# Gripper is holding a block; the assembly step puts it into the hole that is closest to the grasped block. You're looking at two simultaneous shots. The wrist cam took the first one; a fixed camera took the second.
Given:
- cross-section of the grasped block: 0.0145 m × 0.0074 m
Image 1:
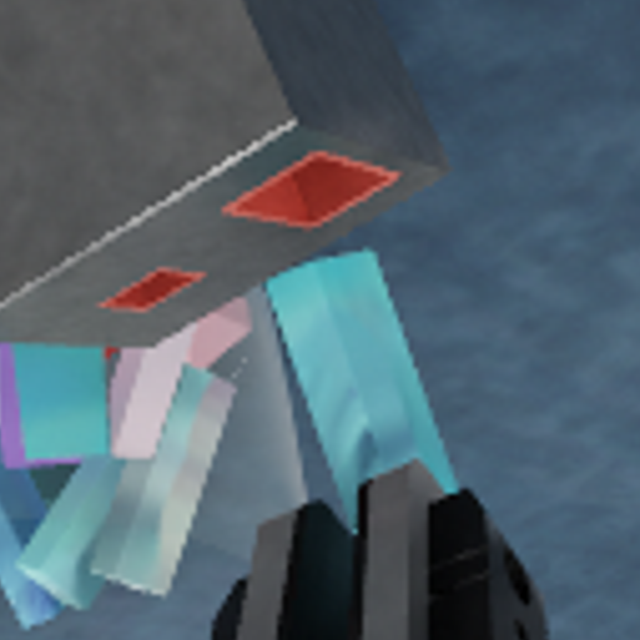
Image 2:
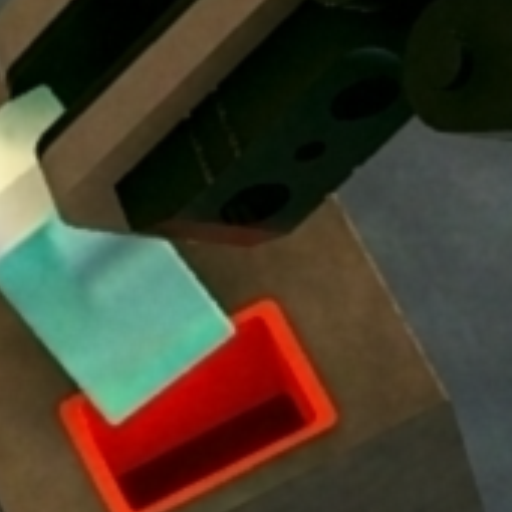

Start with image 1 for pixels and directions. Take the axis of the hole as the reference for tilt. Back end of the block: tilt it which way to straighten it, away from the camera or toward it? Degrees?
Toward the camera, 11.2°
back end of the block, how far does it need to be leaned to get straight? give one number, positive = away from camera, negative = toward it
-11.2°
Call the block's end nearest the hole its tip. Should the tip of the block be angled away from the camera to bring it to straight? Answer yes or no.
yes
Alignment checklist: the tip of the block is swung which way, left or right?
right
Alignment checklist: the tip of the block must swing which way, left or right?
left
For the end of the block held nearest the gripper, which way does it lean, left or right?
left
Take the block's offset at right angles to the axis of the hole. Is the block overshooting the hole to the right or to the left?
left
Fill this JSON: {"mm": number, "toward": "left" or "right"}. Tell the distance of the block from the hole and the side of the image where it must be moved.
{"mm": 3.0, "toward": "right"}
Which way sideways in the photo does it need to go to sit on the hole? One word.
right
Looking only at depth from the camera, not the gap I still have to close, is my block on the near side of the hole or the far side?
It's on the far side.
